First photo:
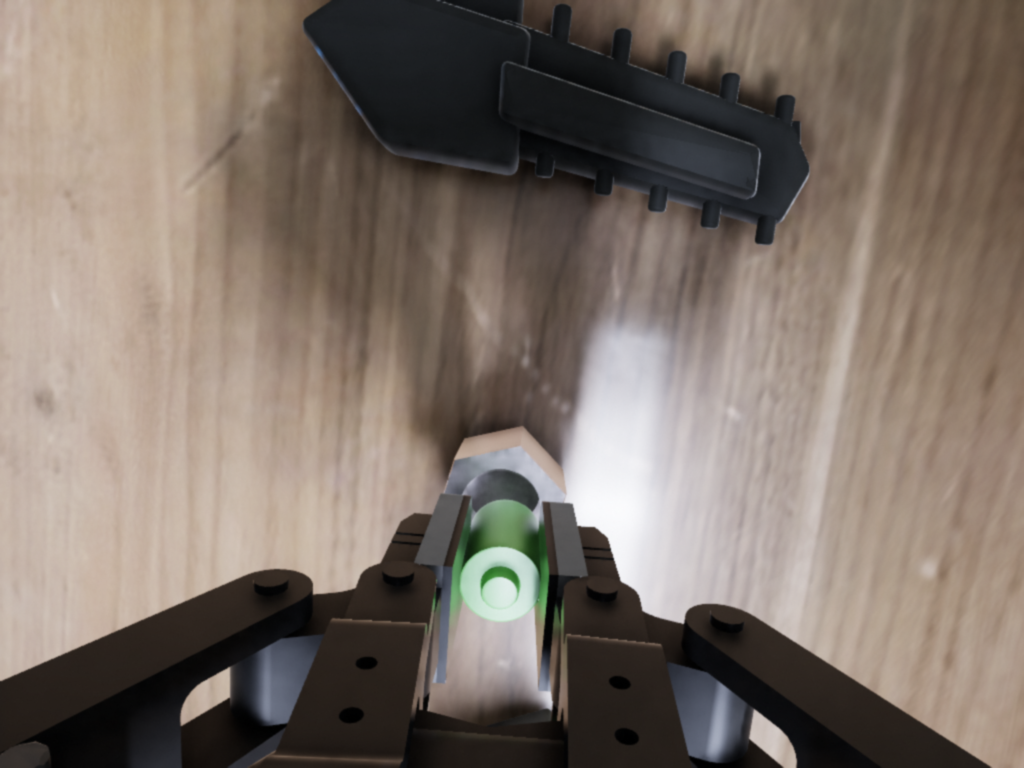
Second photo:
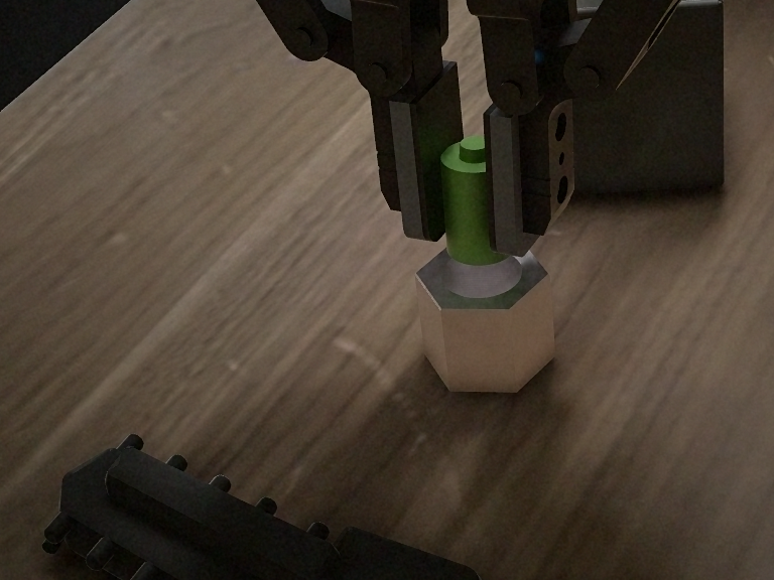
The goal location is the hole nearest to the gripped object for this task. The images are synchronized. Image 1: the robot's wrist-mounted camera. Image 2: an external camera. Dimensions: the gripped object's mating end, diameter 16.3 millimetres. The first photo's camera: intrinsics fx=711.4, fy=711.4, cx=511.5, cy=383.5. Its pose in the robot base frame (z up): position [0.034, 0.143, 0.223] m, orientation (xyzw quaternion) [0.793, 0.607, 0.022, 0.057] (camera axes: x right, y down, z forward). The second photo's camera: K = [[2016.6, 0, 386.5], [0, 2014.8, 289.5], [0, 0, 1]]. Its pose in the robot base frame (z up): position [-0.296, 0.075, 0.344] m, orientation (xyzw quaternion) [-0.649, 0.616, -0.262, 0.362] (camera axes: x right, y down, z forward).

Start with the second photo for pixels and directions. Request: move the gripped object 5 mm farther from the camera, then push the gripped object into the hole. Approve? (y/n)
No. That move goes the wrong way. Swing the gripped object's tail end 5 degrees closer to the camera, pivoting on its leading end. Move the gripped object 5 mm closer to the camera. Then guide it straight in.
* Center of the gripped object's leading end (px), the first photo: [505, 532]
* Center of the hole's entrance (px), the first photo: [500, 508]
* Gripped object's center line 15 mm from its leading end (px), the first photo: [502, 562]
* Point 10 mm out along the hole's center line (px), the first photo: [497, 521]
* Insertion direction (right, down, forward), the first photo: [0.03, -0.12, 0.99]
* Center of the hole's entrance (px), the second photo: [481, 273]
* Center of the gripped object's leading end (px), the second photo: [481, 248]
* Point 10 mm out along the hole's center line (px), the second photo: [478, 238]
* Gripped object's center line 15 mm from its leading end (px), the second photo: [478, 192]
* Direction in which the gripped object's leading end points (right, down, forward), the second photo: [0.07, 0.85, 0.52]
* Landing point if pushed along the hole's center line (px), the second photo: [482, 261]
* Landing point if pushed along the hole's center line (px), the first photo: [505, 526]
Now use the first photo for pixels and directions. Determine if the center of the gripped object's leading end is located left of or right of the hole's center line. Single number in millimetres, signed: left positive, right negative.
-2
